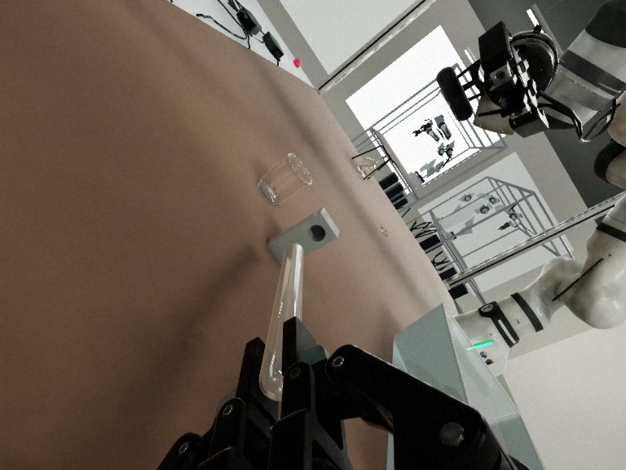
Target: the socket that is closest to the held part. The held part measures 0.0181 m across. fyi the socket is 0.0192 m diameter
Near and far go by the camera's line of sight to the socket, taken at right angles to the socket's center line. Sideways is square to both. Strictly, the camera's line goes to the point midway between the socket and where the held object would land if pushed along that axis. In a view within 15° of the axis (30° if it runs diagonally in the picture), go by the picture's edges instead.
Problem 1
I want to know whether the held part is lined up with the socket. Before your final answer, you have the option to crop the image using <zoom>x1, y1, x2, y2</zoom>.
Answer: <zoom>250, 210, 350, 310</zoom>
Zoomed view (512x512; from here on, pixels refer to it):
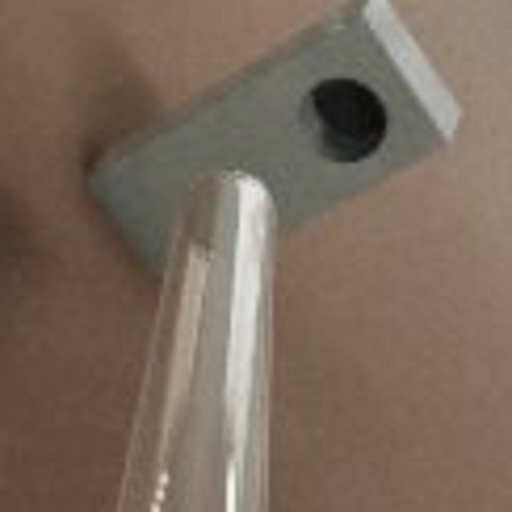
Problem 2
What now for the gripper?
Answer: Tilt the held part's back end 8° to the left and 10° further from the camera, pivoting on its leading end. Shift the held part 10.9 mm to the right and 5.6 mm nearer to the camera. Then push it straight in.
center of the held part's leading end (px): (226, 215)
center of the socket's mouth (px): (342, 121)
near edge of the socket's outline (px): (362, 84)
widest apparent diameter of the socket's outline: 91 px
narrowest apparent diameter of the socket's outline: 83 px
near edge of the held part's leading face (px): (247, 174)
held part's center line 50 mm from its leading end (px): (214, 320)
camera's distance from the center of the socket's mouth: 35.4 cm
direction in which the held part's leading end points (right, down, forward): [-0.02, -0.28, 0.96]
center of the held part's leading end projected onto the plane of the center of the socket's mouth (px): (285, 117)
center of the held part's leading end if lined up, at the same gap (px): (291, 220)
